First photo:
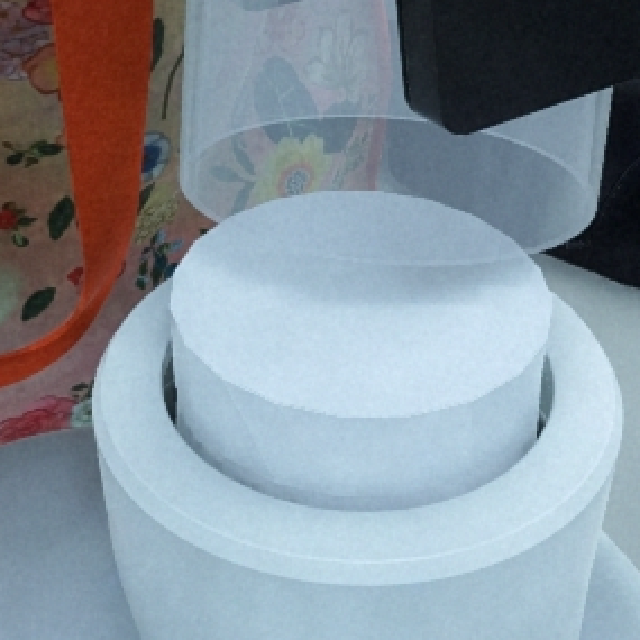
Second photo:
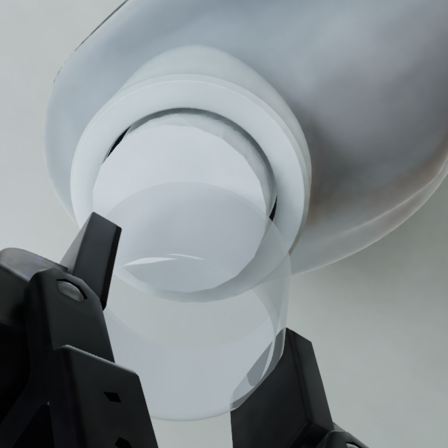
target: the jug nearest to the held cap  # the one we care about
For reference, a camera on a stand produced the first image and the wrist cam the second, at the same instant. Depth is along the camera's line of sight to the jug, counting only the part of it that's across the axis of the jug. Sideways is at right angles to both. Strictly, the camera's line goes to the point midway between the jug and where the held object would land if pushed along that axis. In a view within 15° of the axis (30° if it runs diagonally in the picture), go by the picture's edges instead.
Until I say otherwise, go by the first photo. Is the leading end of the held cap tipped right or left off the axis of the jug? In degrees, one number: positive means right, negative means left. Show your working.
Leading end at (387,180)
10 mm back along its center line: (394,93)
If it were straight, that would be at (392,100)
The difference has a component of 1.7 px right
At about 9.36 px/mm, that's 1.7 / 9.36 = 0.2 mm
Its back end leans asin(0.2 / 10) = 1° that way, so its leading end points left
=> -1
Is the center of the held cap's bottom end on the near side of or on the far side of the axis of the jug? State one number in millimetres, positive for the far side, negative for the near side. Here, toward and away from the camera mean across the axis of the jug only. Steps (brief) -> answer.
The first photo: leading end at (387,180), jug at (361,286)
The second photo: leading end at (188,271), jug at (178,212)
Let g be the gap along the axis, d the offset away from the first photo's camera, and s the offset to the right in the first photo
s ≈ 2.2 mm
In the first photo it looks 11.8 mm out along the axis: 0.8 g + 0.59 d - 0.01 s = 11.8
In the second photo it looks 8.9 mm across the axis (right is positive): 0.83 d - 0.55 s = 8.9
Solving: g = 5.8 mm, d = 12.2 mm
=> 12.2
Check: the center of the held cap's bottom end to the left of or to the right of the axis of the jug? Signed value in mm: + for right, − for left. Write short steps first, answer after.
Leading end at (387,180), jug at (361,286)
Gap along the axis ≈ 5.8 mm
Pushed straight on, it lands at (385,224)
Its miss has a component of 20.0 px right
Scale that way ≈ 9.12 px/mm
Offset = 20.0 / 9.12 = 2.2 mm
=> 2.2
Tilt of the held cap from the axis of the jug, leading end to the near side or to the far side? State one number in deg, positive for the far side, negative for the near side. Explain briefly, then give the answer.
Leading end at (387,180)
10 mm back along its center line: (394,93)
If it were straight, that would be at (392,100)
The difference has a component of 7.8 px to the far side
At about 4.26 px/mm, that's 7.8 / 4.26 = 1.8 mm
Its back end leans asin(1.8 / 10) = 10° that way, so its leading end points to the near side
=> -10
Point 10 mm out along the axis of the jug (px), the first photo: (365,206)
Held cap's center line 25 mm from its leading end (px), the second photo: (174,339)
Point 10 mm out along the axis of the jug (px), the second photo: (168,227)
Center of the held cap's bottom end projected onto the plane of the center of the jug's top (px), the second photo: (193,261)
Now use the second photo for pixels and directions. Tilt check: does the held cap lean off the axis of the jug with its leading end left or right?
Left
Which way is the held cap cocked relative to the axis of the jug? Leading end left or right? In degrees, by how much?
Left, 8 degrees
